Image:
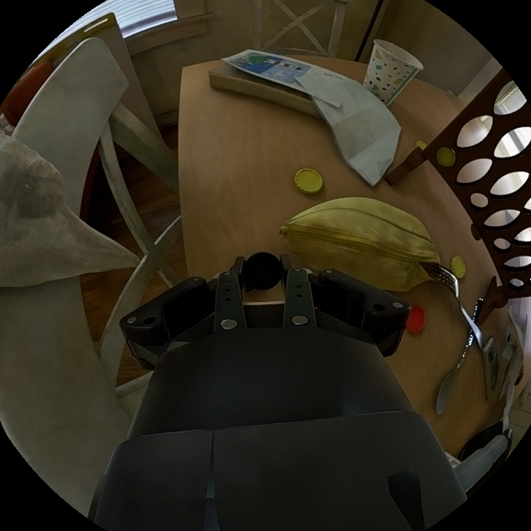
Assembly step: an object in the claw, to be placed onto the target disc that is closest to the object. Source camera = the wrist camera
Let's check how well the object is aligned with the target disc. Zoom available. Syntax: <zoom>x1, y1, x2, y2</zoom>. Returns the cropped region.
<zoom>230, 190, 340, 300</zoom>
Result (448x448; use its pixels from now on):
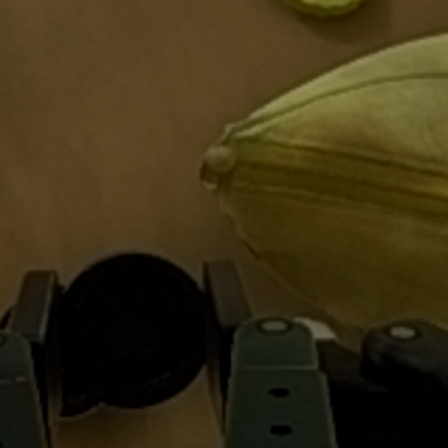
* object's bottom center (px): (131, 324)
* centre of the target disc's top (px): (58, 350)
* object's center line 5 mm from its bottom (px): (132, 330)
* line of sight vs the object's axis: 13°
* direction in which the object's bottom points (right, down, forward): [-0.06, -0.19, 0.98]
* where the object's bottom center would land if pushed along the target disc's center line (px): (128, 340)

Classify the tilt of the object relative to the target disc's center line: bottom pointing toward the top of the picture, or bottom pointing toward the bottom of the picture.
up

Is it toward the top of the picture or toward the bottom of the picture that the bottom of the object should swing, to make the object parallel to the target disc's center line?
down

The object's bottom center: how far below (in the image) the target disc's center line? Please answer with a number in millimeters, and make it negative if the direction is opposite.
-2.6

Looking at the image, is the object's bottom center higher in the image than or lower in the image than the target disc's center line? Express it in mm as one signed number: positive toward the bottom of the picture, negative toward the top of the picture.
-2.6
